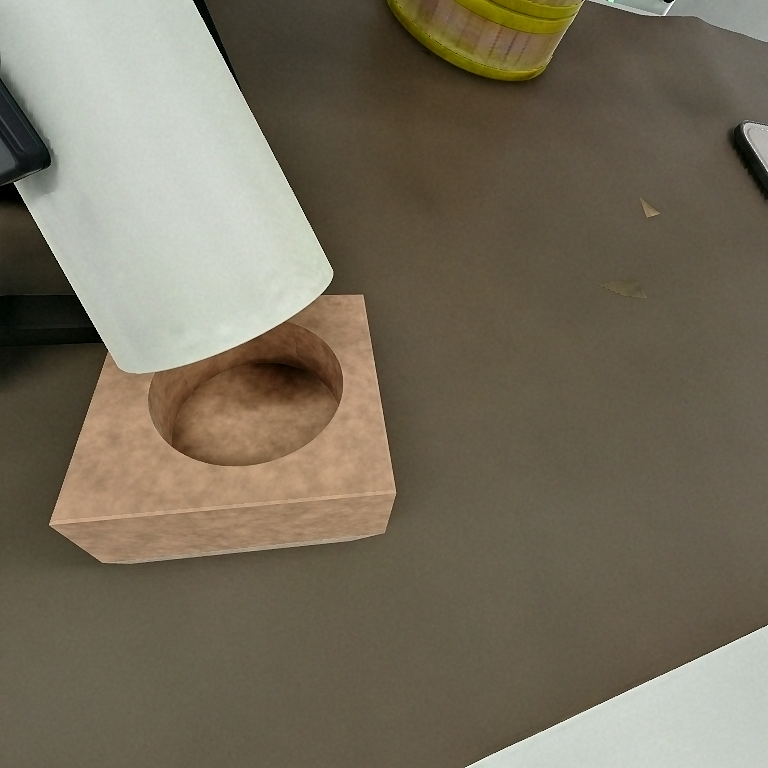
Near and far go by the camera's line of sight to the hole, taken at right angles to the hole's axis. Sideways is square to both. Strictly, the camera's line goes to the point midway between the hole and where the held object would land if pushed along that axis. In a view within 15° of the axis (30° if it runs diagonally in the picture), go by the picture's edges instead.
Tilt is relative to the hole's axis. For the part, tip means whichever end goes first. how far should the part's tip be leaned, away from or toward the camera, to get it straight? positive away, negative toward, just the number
+26°
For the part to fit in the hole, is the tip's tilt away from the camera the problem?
No
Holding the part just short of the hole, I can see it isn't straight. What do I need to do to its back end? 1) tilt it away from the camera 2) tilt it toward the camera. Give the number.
2
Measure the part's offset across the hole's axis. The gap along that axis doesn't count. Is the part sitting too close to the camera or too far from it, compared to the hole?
Too close
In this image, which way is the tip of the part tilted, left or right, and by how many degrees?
Right, 14 degrees
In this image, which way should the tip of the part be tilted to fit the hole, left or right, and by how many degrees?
Left, 14 degrees
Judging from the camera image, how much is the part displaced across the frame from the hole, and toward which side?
1.1 mm toward the left
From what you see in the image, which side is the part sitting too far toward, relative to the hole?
The left
